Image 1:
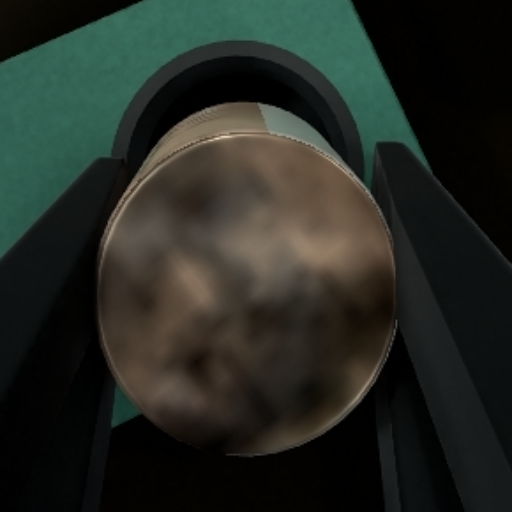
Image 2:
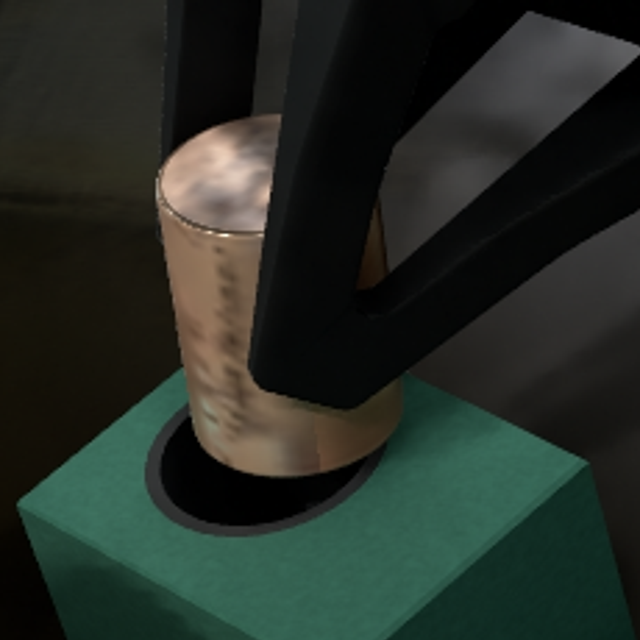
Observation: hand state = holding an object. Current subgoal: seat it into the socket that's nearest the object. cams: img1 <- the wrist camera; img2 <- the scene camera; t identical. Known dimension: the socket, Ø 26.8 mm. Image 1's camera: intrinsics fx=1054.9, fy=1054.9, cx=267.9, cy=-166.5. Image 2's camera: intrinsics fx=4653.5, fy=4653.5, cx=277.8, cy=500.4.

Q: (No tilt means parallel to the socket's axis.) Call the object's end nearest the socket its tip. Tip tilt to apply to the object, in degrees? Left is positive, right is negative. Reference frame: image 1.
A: -1.5°

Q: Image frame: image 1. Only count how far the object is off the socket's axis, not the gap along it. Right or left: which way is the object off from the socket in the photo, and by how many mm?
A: Right, 0.7 mm

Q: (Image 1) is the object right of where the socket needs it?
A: yes

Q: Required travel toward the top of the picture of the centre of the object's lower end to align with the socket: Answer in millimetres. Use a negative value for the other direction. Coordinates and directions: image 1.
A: +5.3

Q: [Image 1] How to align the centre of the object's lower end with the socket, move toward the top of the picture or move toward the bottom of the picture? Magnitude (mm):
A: 5.3 mm up

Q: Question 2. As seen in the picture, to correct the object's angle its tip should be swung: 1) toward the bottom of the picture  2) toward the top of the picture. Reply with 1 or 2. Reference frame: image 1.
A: 1
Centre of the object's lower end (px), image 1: (242, 215)
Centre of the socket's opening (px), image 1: (237, 168)
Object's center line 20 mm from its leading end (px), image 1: (244, 251)
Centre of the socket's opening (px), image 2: (266, 449)
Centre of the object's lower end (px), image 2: (299, 414)
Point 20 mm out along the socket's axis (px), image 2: (226, 326)
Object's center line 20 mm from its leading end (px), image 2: (280, 281)
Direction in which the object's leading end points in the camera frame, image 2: [0.12, 0.79, 0.61]
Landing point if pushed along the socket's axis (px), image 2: (303, 429)
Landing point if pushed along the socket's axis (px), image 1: (242, 215)

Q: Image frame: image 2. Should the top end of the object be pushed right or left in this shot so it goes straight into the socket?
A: Left.

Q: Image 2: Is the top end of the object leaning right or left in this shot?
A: Right.
